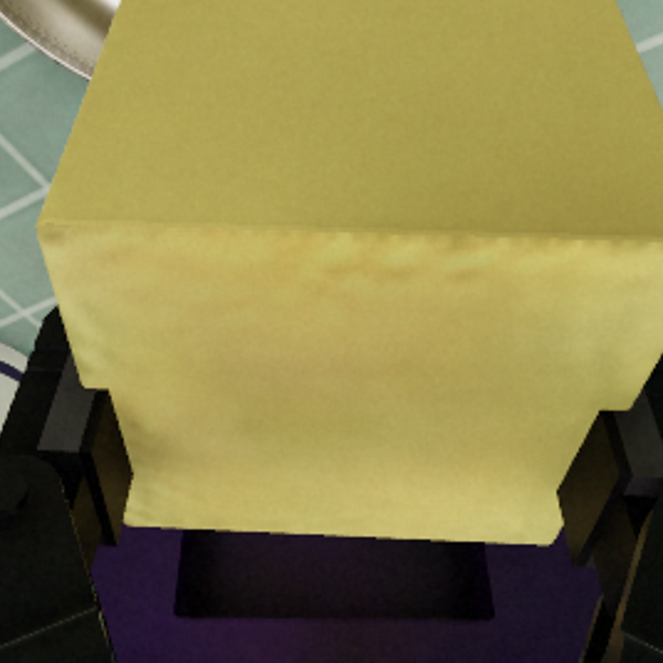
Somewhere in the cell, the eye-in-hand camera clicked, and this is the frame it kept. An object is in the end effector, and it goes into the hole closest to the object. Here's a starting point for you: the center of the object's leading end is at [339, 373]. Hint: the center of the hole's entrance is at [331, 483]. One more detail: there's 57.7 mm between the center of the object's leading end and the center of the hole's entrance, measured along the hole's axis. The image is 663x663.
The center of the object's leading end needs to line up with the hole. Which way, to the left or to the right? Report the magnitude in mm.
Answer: right, 0.2 mm
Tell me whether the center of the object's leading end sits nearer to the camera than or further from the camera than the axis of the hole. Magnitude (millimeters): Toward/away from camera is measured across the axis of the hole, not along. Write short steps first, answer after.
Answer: Leading end at [339, 373], hole at [331, 483]
Gap along the axis ≈ 57.7 mm
Pushed straight in, it lands at [328, 516]
Its miss has a component of 33.7 px nearer to the camera
Scale that way ≈ 3.57 px/mm
Offset = 33.7 / 3.57 = 9.4 mm
=> nearer, 9.4 mm
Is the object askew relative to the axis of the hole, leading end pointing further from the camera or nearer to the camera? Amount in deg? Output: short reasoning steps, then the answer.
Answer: Leading end at [339, 373]
50 mm back along its center line: [359, 172]
If it were straight, that would be at [355, 167]
The difference has a component of 4.6 px nearer to the camera
At about 4.19 px/mm, that's 4.6 / 4.19 = 1.1 mm
Its rear end leans asin(1.1 / 50) = 1° that way, so its leading end points further from the camera
=> further, 1 degree
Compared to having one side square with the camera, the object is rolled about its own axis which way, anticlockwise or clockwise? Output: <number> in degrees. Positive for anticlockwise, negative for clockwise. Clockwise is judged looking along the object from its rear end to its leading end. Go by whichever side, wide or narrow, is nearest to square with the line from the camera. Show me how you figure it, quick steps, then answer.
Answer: Across its leading end, its midline runs from [154, 365] to [524, 382]
Square to the camera, that would run from [157, 355] to [526, 392]
So it's rolled about 4° anticlockwise
=> +4
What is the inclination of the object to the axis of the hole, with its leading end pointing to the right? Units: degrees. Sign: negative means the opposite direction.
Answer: -1
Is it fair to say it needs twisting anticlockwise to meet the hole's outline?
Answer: Yes
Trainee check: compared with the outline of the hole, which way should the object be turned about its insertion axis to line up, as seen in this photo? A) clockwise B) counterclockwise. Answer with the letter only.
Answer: B
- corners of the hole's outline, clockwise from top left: [200, 374], [457, 376], [496, 620], [172, 617]
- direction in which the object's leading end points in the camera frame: [-0.03, 0.66, 0.75]
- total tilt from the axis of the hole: 1 degree
